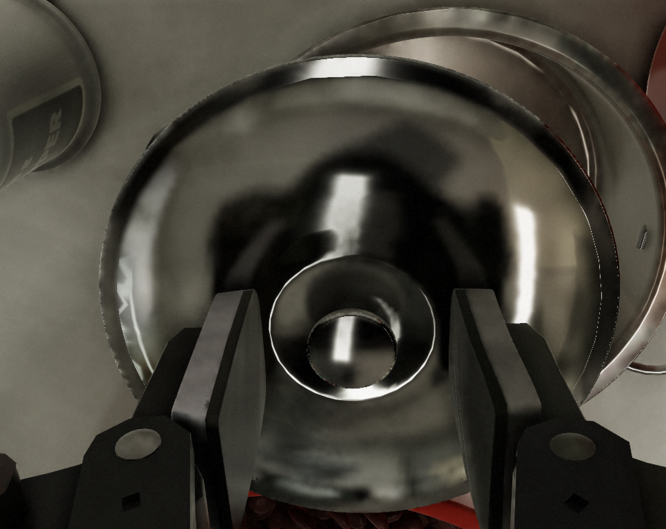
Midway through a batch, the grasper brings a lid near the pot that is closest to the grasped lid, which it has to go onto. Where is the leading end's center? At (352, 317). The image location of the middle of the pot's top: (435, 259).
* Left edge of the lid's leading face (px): (105, 326)
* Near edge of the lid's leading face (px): (336, 54)
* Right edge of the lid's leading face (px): (617, 307)
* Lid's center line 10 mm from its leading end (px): (352, 346)
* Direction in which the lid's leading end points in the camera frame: [0.07, -0.43, 0.90]
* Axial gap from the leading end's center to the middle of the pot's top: 21.8 mm
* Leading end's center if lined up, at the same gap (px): (443, 311)
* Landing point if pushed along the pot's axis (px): (357, 265)
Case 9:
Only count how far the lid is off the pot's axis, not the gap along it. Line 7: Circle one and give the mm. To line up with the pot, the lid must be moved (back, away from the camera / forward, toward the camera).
Forward, toward the camera, 0.7 mm
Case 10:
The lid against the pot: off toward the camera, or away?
away
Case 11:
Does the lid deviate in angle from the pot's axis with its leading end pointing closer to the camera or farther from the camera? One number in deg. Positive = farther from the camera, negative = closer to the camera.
0
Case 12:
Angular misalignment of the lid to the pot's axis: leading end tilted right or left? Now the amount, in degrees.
1° left
